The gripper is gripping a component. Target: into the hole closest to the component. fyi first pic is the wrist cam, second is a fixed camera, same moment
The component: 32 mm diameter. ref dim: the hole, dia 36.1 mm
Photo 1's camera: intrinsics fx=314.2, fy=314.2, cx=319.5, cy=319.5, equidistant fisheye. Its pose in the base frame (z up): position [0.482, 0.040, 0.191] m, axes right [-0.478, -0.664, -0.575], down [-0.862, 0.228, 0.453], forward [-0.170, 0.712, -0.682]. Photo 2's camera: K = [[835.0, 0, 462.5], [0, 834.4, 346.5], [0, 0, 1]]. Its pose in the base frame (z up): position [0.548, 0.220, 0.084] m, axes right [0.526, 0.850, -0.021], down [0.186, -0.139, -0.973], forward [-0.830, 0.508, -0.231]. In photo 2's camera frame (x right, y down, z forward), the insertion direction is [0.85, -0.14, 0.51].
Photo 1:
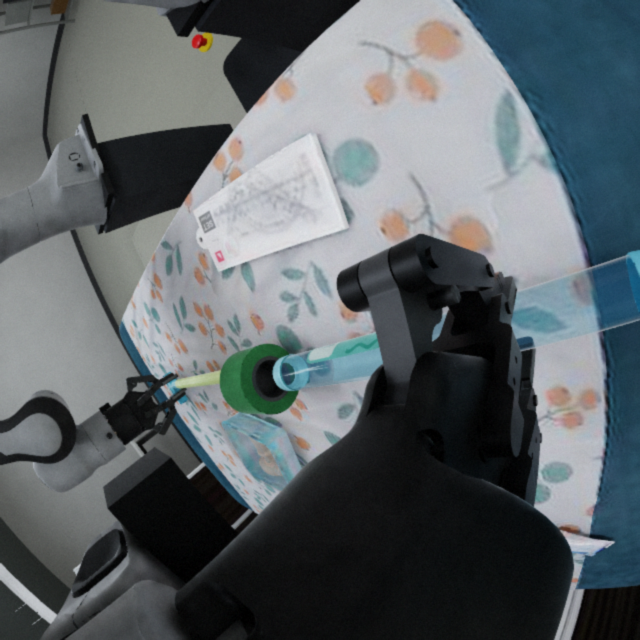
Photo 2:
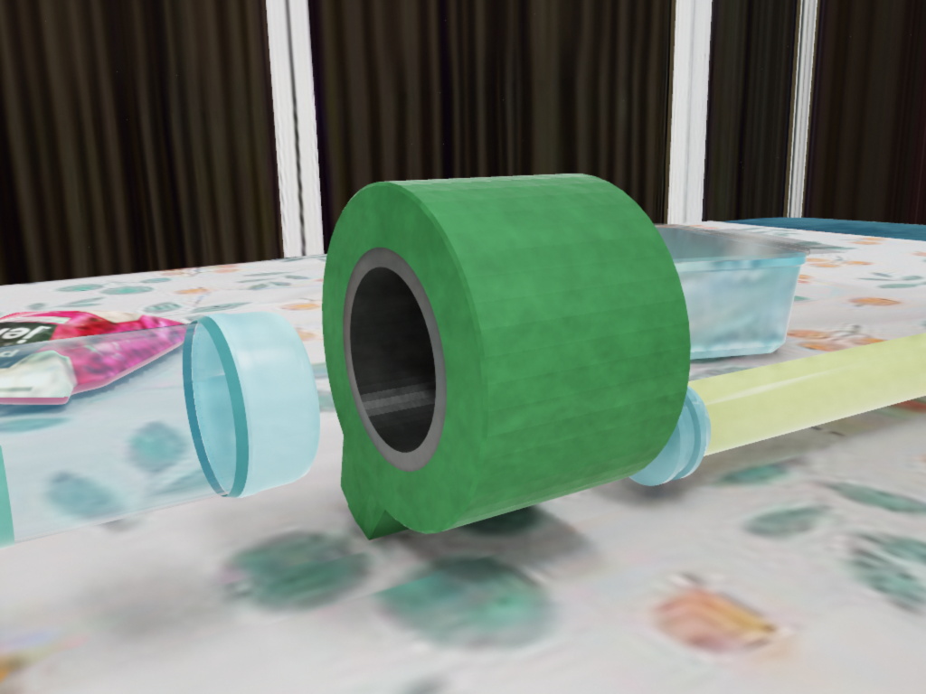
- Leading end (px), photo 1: [286, 373]
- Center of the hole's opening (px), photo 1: [271, 378]
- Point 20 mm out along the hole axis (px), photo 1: [284, 376]
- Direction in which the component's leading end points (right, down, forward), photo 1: [-0.66, 0.24, 0.72]
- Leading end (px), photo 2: [289, 394]
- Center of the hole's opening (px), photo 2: [389, 360]
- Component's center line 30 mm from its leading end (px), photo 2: [113, 425]
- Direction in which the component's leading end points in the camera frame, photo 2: [0.84, -0.14, 0.52]
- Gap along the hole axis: 2.08 cm
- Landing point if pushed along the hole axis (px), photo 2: [392, 376]
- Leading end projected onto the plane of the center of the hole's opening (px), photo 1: [273, 376]

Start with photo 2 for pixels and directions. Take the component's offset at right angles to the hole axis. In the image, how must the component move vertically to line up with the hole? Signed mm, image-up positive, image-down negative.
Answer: +3.1 mm

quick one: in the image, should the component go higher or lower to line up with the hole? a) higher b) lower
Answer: a

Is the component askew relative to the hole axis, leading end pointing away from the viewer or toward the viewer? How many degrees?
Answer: Away, 1°

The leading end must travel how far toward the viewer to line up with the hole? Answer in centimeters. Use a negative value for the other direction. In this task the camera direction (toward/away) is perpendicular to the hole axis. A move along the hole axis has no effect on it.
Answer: -0.03
